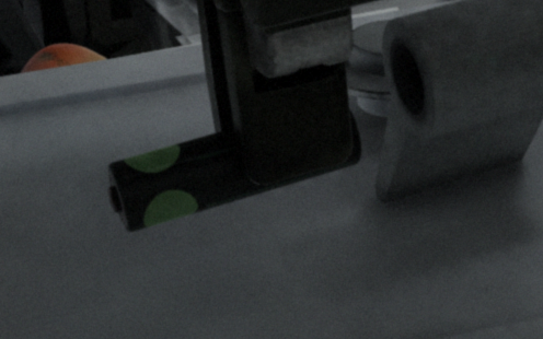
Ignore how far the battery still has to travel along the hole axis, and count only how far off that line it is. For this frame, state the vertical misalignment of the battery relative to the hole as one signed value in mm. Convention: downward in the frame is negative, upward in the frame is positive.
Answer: -6.8 mm
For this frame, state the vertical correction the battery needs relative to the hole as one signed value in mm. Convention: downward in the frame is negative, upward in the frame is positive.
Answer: +6.8 mm
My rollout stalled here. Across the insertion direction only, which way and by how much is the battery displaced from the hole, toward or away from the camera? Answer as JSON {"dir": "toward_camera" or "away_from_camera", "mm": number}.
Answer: {"dir": "away_from_camera", "mm": 4.4}
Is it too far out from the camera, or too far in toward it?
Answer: Too far out from the camera, 4.4 mm.
